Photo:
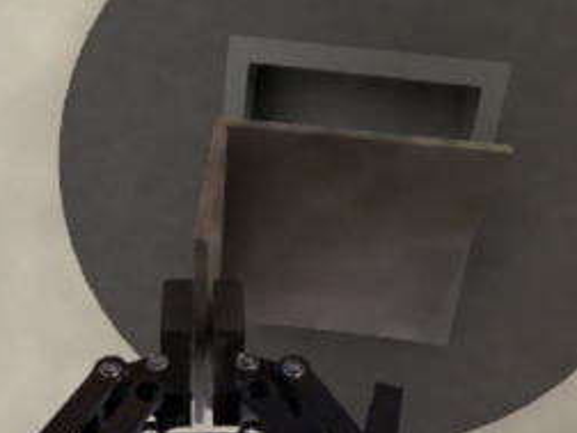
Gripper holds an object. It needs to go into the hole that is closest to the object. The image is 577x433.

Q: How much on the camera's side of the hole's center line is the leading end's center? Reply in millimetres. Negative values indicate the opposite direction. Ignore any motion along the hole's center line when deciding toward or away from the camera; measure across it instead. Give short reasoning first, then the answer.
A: Leading end at (336, 240), hole at (343, 198)
Gap along the axis ≈ 42.4 mm
Pushed straight in, it lands at (338, 196)
Its miss has a component of 2.6 px towards the camera
Scale that way ≈ 2.8 px/mm
Offset = 2.6 / 2.8 = 0.9 mm
Final answer: 0.9

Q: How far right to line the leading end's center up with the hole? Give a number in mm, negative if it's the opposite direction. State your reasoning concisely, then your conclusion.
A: Leading end at (336, 240), hole at (343, 198)
Gap along the axis ≈ 42.4 mm
Pushed straight in, it lands at (338, 196)
Its miss has a component of 5.9 px left
Scale that way ≈ 2.97 px/mm
Offset = 5.9 / 2.97 = 2.0 mm
Final answer: 2.0

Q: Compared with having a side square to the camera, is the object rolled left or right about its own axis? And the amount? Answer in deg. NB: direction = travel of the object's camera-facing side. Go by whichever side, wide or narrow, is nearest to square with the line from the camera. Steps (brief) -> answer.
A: Across its leading end, its midline runs from (213, 227) to (461, 253)
Square to the camera, that would run from (214, 241) to (466, 240)
So it's rolled about 9° right
Final answer: right, 9°

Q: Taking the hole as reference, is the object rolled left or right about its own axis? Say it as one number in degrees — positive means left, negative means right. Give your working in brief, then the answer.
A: Across its leading end, its midline runs from (213, 227) to (461, 253)
Matched to the hole, that would run from (213, 229) to (462, 252)
So it's rolled about 1° right
Final answer: -1

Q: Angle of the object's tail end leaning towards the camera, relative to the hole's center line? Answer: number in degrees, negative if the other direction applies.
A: -27
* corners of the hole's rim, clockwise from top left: (248, 62), (482, 87), (431, 324), (227, 292)
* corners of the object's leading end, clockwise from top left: (216, 115), (512, 143), (425, 334), (210, 310)
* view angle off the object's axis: 48°
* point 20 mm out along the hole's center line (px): (343, 218)
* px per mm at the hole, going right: 3.0
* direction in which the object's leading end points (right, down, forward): [0.10, -0.72, 0.69]
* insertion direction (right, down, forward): [0.16, -0.33, 0.93]
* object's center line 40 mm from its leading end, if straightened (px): (334, 304)
